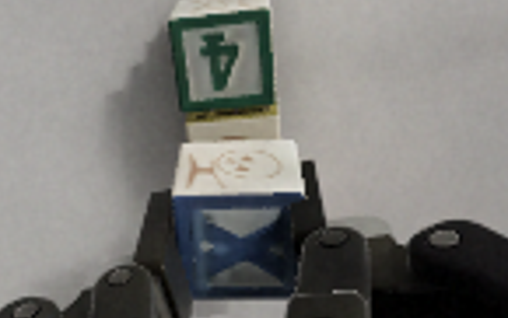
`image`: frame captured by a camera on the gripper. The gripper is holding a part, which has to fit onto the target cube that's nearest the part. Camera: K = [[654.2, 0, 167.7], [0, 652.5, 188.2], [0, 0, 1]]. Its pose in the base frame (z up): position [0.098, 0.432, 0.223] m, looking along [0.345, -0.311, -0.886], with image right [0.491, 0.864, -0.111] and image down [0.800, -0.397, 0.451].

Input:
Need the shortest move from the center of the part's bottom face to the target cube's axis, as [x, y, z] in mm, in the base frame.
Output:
[-1.3, -2.0, 0.0]
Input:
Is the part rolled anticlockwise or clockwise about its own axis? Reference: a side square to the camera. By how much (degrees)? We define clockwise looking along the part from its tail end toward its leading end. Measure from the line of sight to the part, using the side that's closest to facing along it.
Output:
anticlockwise, 2°
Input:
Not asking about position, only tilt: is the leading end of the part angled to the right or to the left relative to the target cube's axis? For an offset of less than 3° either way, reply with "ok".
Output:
ok
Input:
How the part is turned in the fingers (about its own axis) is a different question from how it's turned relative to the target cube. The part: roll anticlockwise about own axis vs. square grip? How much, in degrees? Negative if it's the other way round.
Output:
-11
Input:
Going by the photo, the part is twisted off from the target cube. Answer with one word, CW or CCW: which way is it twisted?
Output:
CW
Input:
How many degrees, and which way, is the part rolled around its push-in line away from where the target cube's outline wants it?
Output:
4° clockwise.
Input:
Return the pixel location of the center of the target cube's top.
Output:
[233, 141]
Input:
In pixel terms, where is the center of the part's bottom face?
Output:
[239, 189]
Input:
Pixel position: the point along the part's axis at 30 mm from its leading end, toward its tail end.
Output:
[238, 249]
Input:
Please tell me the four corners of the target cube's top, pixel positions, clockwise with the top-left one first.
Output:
[183, 123], [279, 113], [283, 159], [190, 168]
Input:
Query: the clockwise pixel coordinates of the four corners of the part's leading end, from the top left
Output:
[180, 141], [295, 137], [294, 234], [188, 236]
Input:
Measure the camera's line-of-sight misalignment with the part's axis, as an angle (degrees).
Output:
27°
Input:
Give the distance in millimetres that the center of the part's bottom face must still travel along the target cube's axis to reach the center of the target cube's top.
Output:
Can't tell exactly from this far: about 19 to 41 mm. A closer look would settle it.
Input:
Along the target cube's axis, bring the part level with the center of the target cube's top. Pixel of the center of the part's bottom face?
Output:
[240, 142]
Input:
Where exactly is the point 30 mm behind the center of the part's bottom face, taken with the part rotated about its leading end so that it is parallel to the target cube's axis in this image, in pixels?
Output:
[237, 247]
